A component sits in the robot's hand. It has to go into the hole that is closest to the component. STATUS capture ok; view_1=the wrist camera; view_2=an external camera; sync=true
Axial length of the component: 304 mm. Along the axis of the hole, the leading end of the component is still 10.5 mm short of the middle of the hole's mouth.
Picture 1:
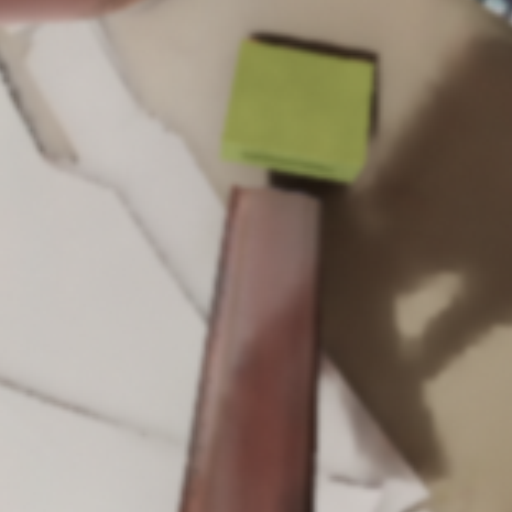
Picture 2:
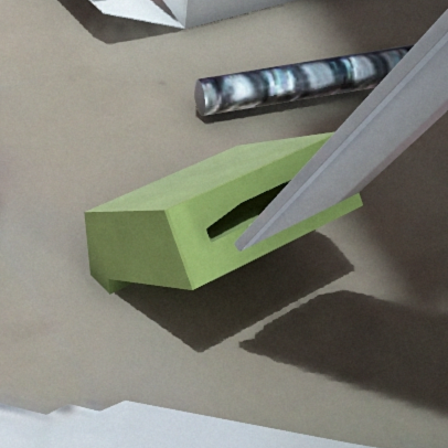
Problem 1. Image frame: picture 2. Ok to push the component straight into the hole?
No. Swing the component's rear end 26 degrees toward the bottom of the picture and 10 degrees away from the viewer, pivoting on its leading end. Shift the component 2.7 mm toward the top of the picture and 1.6 mm away from the viewer. Then push it straight in.
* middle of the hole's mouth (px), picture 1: [290, 162]
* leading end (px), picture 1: [278, 192]
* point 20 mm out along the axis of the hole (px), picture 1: [282, 219]
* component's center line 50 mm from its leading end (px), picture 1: [266, 315]
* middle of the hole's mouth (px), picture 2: [269, 202]
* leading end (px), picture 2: [295, 215]
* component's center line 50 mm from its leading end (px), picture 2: [444, 66]
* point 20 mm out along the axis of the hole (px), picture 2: [335, 200]
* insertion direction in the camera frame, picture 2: [-0.36, 0.04, 0.93]
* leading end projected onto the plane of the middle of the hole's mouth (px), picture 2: [263, 215]
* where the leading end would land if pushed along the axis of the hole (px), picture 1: [282, 163]
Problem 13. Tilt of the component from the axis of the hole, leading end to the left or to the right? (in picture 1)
left
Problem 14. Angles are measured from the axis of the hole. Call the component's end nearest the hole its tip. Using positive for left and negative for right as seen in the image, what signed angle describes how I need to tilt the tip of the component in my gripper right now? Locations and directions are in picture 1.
-2°
